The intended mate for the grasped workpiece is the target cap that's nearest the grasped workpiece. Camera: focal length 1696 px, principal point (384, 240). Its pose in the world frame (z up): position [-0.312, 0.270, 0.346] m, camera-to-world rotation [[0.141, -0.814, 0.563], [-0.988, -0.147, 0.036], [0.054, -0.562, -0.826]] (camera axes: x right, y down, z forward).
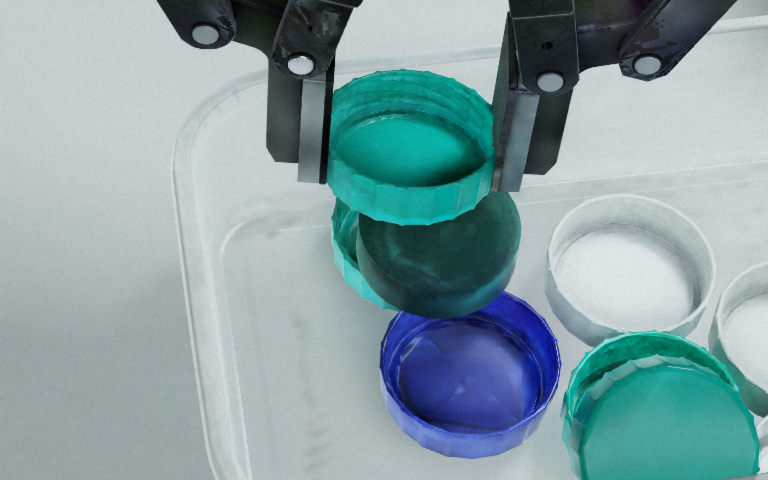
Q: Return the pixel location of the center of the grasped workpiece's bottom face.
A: (406, 167)
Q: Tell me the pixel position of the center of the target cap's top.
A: (440, 223)
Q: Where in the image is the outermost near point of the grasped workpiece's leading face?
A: (397, 228)
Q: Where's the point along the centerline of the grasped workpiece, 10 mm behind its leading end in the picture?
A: (410, 133)
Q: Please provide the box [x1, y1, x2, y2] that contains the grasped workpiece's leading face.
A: [319, 109, 494, 228]
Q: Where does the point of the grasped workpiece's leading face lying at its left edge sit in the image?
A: (318, 156)
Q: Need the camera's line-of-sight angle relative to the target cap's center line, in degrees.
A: 35.1°
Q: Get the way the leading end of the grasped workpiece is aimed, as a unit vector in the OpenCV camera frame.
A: [-0.07, 0.70, 0.71]
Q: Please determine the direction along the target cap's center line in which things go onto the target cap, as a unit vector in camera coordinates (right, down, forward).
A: [-0.05, 0.56, 0.83]
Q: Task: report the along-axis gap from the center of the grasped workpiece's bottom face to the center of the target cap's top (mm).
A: 13.3 mm
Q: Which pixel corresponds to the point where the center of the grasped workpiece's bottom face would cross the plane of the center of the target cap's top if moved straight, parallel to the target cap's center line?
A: (402, 201)
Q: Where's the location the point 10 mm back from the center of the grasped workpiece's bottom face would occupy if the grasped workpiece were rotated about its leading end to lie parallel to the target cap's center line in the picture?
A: (409, 139)
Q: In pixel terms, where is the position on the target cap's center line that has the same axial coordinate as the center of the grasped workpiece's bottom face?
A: (445, 189)
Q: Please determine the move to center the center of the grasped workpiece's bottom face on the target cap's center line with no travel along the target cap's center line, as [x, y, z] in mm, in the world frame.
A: [-4.7, -9.3, 0.0]
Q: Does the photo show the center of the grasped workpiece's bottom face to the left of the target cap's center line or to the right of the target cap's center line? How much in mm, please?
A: Left, 9.2 mm
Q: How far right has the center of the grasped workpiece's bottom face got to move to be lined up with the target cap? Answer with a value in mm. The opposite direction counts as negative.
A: 9.2
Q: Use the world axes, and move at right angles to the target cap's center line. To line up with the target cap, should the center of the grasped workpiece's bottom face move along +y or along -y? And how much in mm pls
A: -y, 9.3 mm
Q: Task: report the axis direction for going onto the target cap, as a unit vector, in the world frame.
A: [0.00, 0.00, -1.00]
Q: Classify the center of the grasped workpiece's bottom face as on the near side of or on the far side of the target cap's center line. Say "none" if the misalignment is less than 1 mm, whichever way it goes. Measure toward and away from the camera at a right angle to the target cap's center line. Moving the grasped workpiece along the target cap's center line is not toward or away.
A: Far side
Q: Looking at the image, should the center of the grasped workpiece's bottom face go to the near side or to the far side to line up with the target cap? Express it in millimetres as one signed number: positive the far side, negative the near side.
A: -4.9
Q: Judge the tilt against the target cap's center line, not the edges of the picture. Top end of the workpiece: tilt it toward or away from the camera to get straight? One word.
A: toward
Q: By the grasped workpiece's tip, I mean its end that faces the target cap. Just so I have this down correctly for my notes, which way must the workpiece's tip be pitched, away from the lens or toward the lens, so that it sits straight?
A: Away
